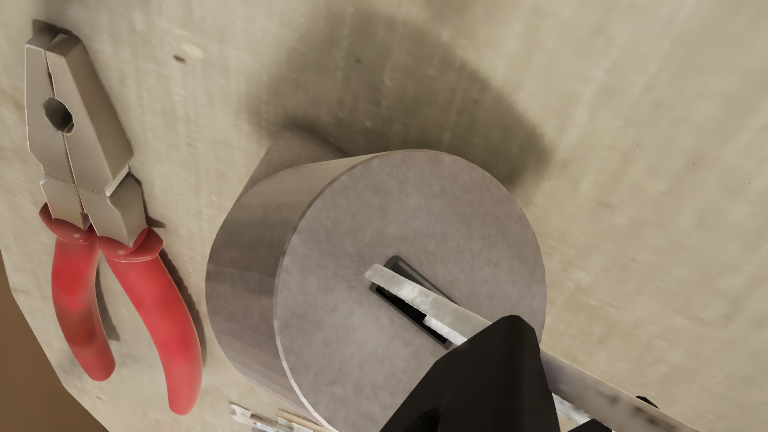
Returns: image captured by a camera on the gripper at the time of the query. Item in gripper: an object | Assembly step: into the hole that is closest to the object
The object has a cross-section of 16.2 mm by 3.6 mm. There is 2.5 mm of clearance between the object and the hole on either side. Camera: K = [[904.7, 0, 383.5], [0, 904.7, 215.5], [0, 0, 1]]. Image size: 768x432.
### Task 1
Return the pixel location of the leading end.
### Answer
(399, 292)
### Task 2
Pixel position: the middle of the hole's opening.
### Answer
(420, 301)
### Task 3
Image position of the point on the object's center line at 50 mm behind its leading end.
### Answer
(479, 339)
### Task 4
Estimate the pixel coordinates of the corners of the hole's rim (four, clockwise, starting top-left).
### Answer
(396, 257), (464, 312), (444, 344), (374, 290)
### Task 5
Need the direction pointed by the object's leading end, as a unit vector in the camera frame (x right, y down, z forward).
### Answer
[-0.22, -0.06, 0.97]
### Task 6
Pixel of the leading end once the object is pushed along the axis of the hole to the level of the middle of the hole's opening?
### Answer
(376, 288)
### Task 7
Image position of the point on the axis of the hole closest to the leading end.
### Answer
(446, 306)
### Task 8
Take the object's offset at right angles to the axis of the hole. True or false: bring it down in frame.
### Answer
True
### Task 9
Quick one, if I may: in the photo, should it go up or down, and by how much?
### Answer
Down, 1 mm
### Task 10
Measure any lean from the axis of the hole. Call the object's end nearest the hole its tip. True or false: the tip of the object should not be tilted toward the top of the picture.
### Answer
True
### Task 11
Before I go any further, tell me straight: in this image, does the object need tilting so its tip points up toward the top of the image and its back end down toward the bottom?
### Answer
No
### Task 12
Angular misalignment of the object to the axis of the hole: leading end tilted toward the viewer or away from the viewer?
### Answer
Away
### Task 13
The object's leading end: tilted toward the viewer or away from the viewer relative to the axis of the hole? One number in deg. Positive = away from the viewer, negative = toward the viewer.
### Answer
+11.1
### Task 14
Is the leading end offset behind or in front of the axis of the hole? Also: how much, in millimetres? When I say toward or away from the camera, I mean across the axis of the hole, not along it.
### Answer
In front, 11 mm
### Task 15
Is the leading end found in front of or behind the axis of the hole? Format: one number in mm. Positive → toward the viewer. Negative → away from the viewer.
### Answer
+11
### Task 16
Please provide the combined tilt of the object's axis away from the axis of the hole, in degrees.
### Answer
12.4 degrees
